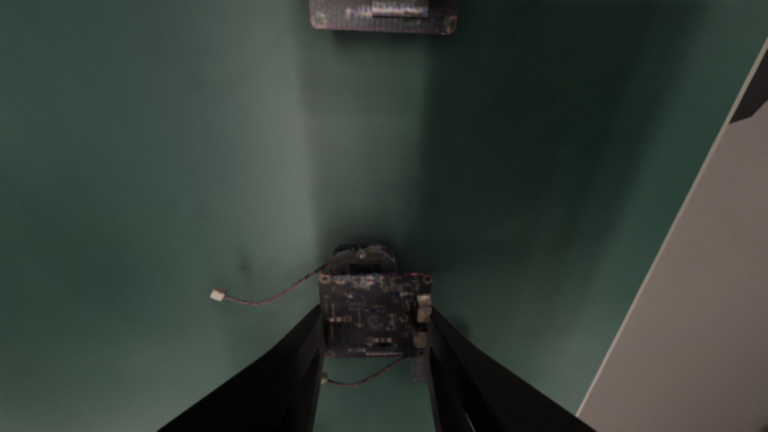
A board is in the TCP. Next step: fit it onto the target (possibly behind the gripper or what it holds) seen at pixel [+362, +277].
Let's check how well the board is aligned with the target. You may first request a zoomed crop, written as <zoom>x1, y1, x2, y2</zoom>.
<zoom>270, 200, 450, 380</zoom>
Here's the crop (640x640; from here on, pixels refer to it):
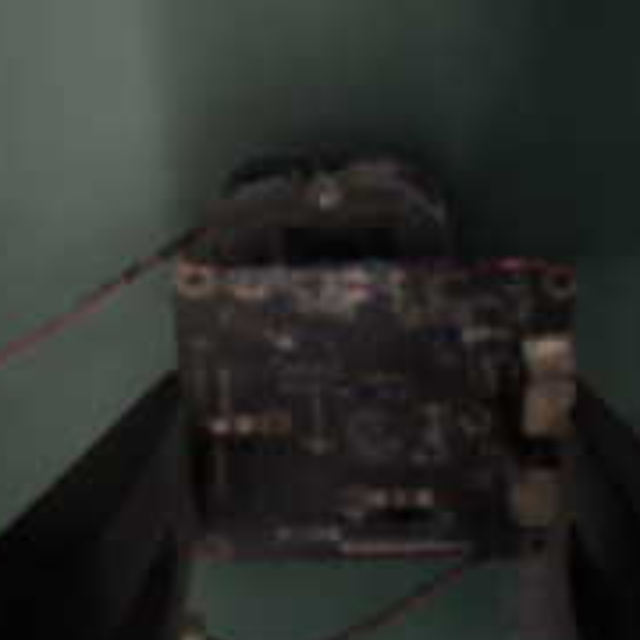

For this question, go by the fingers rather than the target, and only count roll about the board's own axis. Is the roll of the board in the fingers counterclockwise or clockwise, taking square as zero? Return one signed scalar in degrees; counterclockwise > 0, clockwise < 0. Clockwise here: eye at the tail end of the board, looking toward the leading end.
-1

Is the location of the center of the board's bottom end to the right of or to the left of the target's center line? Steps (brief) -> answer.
Leading end at x=372, y=411, target at x=328, y=277
Gap along the axis ≈ 11.2 mm
Pushed straight on, it lands at x=373, y=337
Its miss has a component of 46.8 px right
Scale that way ≈ 9.02 px/mm
Offset = 46.8 / 9.02 = 5.2 mm
Answer: Right

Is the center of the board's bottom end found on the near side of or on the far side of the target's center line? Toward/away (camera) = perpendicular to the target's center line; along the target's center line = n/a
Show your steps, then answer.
Leading end at x=372, y=411, target at x=328, y=277
Gap along the axis ≈ 11.2 mm
Pushed straight on, it lands at x=373, y=337
Its miss has a component of 59.2 px to the far side
Scale that way ≈ 7.27 px/mm
Offset = 59.2 / 7.27 = 8.1 mm
Answer: Far side

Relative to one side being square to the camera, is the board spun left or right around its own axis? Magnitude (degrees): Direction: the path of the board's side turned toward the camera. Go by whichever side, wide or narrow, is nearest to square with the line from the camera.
Right, 1°

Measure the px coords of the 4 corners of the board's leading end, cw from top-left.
x=174, y=254, x=575, y=256, x=541, y=544, x=195, y=546

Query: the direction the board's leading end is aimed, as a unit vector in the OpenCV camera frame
[-0.04, -0.39, 0.92]

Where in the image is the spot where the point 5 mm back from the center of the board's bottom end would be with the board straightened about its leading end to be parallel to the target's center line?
x=372, y=449
